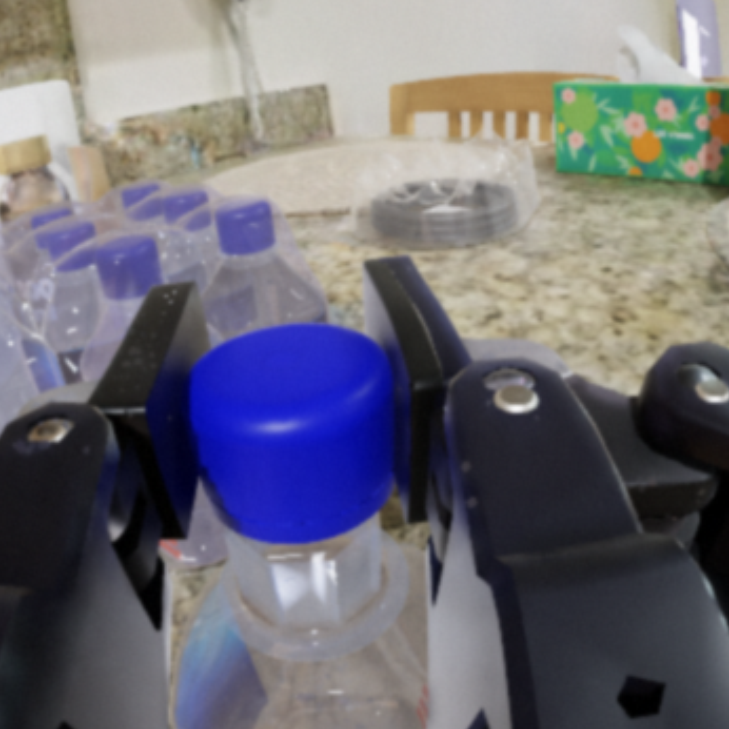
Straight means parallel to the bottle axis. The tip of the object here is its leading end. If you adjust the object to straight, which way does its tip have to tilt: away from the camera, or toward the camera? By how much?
Away from the camera, 3 degrees
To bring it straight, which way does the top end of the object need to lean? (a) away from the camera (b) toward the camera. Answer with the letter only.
b
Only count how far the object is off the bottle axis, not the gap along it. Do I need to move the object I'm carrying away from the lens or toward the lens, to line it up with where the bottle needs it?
I need to move it toward the lens.
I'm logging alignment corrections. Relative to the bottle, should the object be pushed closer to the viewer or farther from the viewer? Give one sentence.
It should be pushed closer to the viewer.
